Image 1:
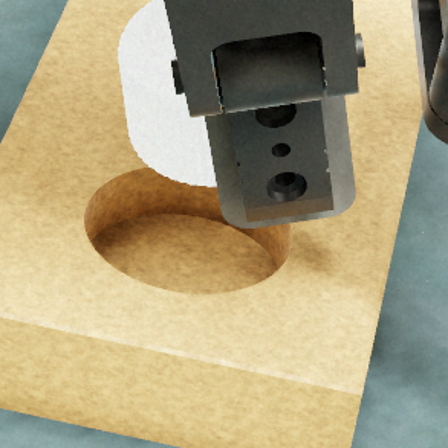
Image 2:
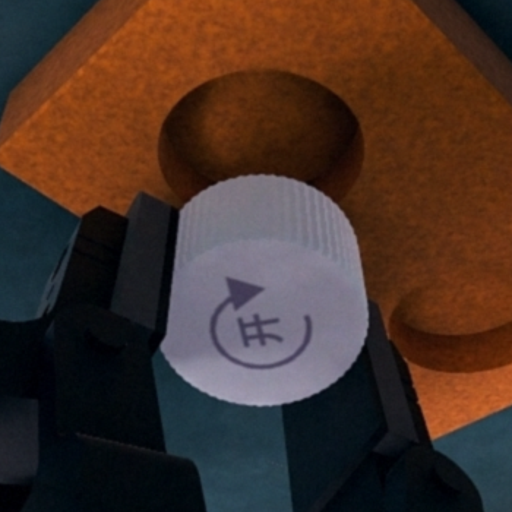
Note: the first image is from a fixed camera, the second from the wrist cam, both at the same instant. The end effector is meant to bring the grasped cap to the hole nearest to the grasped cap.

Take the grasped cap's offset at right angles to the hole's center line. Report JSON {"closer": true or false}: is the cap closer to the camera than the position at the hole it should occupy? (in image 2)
{"closer": false}
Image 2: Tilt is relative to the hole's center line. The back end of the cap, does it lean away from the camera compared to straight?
No
